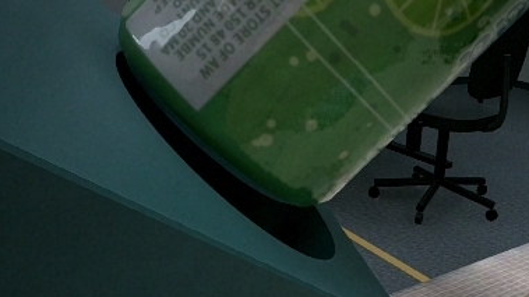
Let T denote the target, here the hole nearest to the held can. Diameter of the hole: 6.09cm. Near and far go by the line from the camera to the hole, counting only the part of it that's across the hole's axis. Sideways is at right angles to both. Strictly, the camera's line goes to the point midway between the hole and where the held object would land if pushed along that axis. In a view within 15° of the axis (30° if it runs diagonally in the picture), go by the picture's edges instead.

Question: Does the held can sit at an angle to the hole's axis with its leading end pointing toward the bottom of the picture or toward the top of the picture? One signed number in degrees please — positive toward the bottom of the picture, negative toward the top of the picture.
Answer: 1
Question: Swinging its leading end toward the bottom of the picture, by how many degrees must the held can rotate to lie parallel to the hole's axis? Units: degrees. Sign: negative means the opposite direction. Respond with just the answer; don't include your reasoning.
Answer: -1
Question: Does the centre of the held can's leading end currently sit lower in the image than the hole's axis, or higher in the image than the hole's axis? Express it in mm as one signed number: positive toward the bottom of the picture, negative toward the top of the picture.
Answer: -7.5
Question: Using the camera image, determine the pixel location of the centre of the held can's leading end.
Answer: (217, 128)
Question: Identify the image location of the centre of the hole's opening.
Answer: (238, 158)
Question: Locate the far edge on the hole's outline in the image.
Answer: (255, 138)
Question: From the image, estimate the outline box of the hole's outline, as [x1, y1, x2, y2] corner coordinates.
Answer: [115, 50, 335, 259]
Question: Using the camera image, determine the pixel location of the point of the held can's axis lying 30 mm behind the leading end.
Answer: (313, 32)
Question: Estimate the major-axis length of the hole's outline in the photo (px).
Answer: 296 px
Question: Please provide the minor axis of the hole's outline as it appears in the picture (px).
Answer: 66 px
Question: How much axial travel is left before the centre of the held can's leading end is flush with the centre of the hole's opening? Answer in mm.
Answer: 1.1 mm
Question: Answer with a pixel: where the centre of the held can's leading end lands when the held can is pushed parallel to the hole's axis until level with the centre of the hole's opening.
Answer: (214, 132)
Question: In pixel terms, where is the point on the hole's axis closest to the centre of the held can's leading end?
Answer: (242, 154)
